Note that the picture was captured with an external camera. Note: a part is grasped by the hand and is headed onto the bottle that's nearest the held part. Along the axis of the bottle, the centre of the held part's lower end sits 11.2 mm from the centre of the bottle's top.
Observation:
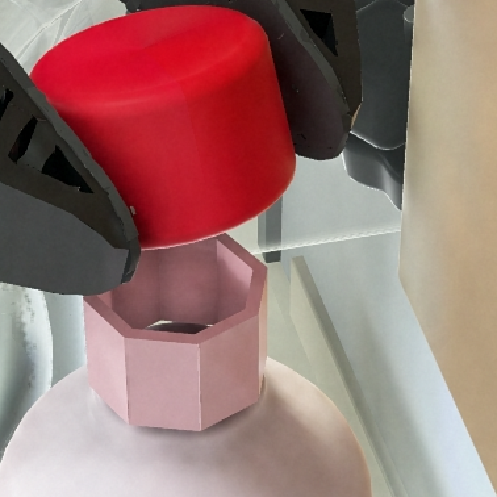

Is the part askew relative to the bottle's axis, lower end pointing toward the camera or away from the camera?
Toward
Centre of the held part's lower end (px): (176, 195)
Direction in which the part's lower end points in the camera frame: [0.22, 0.88, 0.42]
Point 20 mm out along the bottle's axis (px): (171, 120)
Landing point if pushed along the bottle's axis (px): (179, 283)
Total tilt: 16°
